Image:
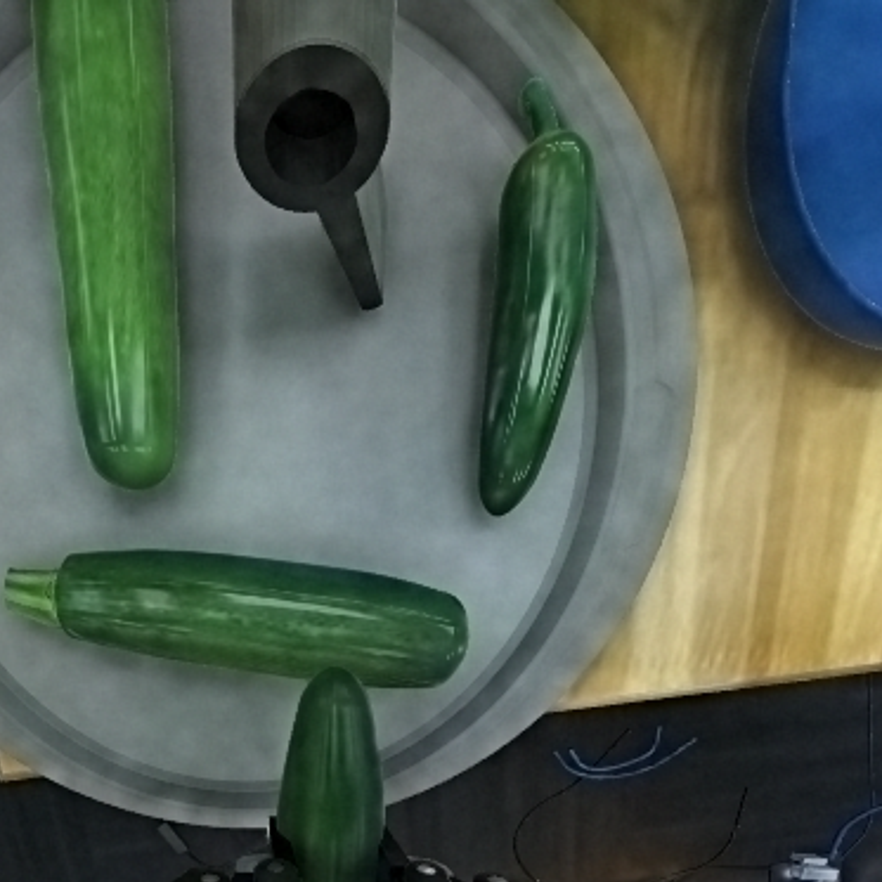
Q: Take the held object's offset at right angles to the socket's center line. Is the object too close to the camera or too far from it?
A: Too close

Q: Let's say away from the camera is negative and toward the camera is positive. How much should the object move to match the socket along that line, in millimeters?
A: -3 mm

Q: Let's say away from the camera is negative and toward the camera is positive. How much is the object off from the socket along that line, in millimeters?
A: +3 mm

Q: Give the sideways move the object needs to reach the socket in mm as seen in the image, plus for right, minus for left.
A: -11 mm

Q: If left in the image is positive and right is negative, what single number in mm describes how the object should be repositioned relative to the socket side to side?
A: +11 mm
